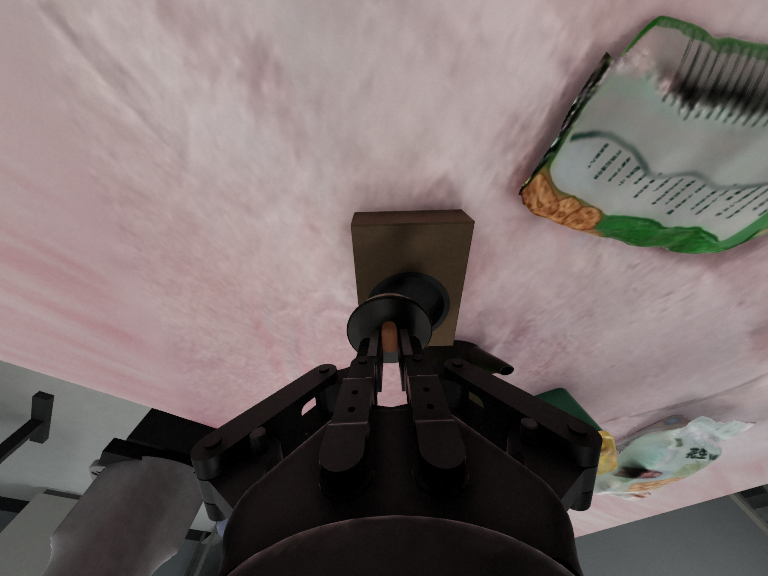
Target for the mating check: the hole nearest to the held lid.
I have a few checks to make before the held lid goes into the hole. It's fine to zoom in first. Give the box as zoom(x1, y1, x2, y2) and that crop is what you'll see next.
zoom(280, 180, 510, 410)
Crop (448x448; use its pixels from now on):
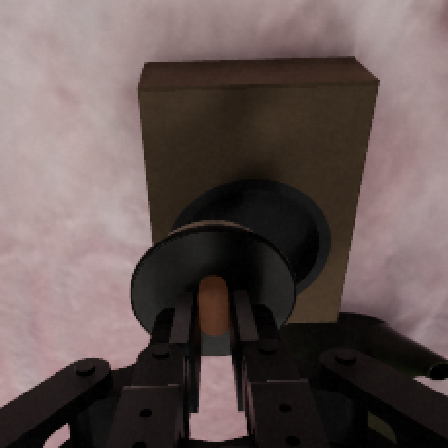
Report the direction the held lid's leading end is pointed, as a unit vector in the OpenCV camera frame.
[-0.01, -0.50, 0.86]
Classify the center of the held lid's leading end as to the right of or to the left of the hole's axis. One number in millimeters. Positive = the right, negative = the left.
-16
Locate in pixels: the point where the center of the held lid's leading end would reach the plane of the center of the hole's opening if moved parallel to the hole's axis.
[210, 237]
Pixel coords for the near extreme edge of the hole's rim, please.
[244, 190]
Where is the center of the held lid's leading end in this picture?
[212, 274]
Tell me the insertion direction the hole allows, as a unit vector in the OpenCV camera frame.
[-0.02, -0.53, 0.85]
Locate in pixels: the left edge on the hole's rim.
[180, 258]
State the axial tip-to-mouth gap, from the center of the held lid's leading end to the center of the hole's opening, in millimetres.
24
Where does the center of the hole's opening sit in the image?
[249, 250]
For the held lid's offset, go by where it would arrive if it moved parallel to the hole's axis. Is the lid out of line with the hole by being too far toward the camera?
Yes
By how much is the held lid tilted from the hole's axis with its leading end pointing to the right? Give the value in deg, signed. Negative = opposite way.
0
